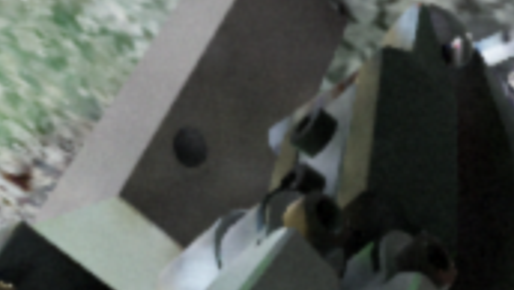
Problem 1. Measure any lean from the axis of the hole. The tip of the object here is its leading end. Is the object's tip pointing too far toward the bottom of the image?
Yes
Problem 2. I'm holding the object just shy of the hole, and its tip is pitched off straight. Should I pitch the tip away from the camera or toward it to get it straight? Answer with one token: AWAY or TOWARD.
TOWARD
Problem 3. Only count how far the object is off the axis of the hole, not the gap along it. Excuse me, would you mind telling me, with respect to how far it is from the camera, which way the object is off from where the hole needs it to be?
Too far from the camera
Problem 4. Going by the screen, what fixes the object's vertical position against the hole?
Bring it higher
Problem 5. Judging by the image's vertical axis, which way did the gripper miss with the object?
Down
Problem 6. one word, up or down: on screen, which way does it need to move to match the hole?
up
